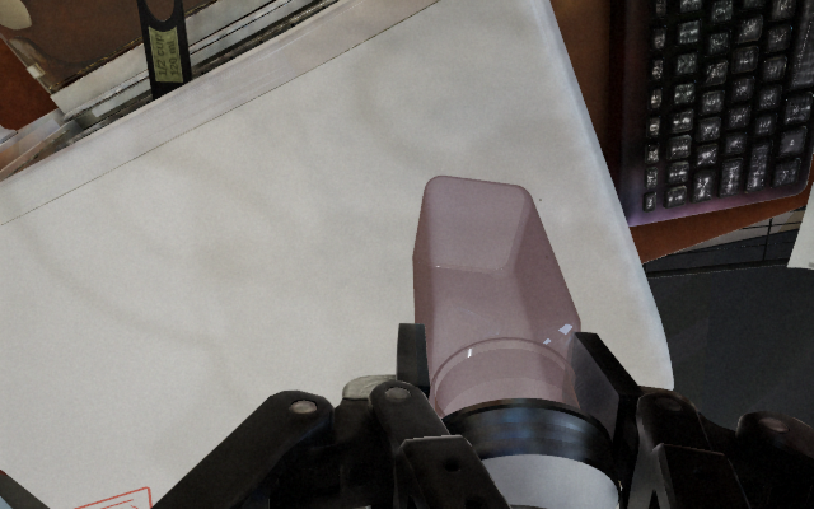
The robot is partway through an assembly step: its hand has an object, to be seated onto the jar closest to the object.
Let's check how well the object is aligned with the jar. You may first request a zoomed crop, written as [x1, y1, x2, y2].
[380, 239, 650, 509]
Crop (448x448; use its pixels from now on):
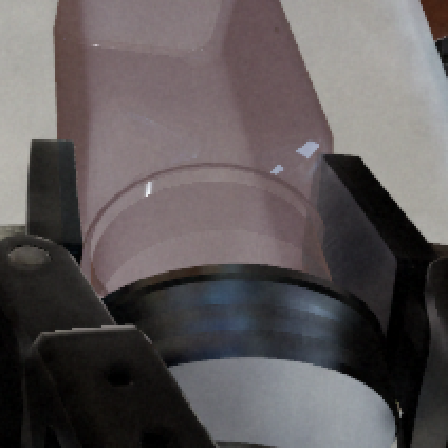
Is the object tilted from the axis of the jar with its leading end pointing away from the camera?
No
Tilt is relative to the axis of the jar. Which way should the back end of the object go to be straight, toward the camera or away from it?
Toward the camera, by 9.5°.
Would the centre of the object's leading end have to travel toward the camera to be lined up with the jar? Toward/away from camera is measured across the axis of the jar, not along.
No
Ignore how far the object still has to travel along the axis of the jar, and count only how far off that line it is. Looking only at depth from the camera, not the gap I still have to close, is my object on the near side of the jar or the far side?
It's on the near side.
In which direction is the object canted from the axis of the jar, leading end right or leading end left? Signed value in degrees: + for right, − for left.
1.9
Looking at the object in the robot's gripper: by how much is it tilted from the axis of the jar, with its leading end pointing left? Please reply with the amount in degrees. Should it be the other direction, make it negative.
-1.9
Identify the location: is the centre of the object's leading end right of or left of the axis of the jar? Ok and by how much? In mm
0.1 mm left
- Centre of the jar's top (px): [216, 320]
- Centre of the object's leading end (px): [220, 356]
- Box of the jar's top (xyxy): [95, 231, 337, 399]
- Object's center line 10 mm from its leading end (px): [227, 426]
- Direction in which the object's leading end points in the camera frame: [0.03, -0.67, 0.74]
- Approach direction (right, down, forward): [0.03, -0.53, 0.85]
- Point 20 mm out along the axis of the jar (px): [232, 434]
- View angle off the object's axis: 60.1°
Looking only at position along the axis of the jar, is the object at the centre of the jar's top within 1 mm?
No
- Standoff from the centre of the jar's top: 13.2 mm
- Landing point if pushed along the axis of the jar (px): [209, 285]
